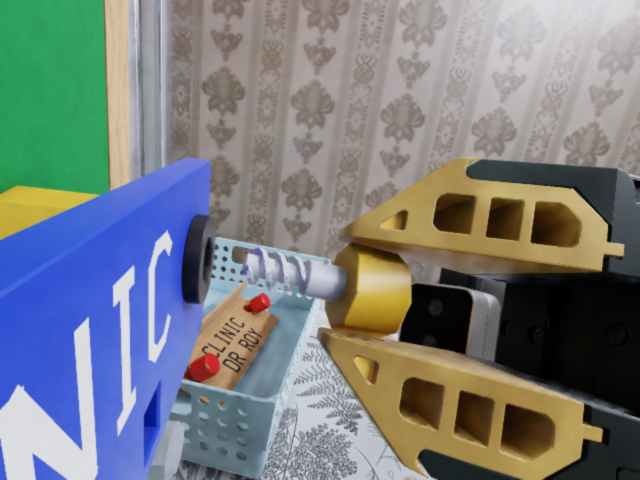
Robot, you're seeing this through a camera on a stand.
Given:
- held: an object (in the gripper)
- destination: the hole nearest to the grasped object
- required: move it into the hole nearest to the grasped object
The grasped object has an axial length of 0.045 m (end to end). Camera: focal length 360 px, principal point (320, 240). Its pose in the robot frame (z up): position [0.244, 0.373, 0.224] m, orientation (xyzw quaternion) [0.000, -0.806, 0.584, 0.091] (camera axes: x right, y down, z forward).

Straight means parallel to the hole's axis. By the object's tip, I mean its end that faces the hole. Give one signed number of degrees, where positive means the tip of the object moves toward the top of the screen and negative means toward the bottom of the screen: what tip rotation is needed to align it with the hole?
-7

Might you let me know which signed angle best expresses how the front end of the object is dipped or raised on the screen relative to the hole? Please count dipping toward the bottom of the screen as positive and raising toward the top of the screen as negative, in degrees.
-7°

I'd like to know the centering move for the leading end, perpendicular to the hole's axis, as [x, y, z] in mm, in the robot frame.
[0.0, -0.9, -0.1]

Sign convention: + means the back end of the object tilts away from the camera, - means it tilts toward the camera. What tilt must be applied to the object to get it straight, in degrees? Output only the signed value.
-8

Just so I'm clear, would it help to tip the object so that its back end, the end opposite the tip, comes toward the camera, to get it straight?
Yes

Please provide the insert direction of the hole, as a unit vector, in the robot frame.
[1.00, 0.00, 0.00]

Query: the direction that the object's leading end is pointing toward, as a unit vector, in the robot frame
[0.98, 0.07, 0.17]

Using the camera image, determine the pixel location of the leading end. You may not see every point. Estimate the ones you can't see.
(244, 263)

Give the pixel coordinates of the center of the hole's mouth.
(207, 259)

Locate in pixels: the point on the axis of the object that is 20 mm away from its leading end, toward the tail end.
(313, 279)

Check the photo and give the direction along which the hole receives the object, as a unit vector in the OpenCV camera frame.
[-0.98, -0.11, -0.15]

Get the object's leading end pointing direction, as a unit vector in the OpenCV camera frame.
[-0.94, -0.24, -0.26]

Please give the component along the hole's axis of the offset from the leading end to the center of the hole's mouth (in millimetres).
9.7

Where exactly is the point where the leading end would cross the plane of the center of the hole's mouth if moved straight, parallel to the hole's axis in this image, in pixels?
(207, 260)

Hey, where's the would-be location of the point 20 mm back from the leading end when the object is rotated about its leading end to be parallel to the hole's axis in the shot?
(316, 270)

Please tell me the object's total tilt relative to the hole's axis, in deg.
10
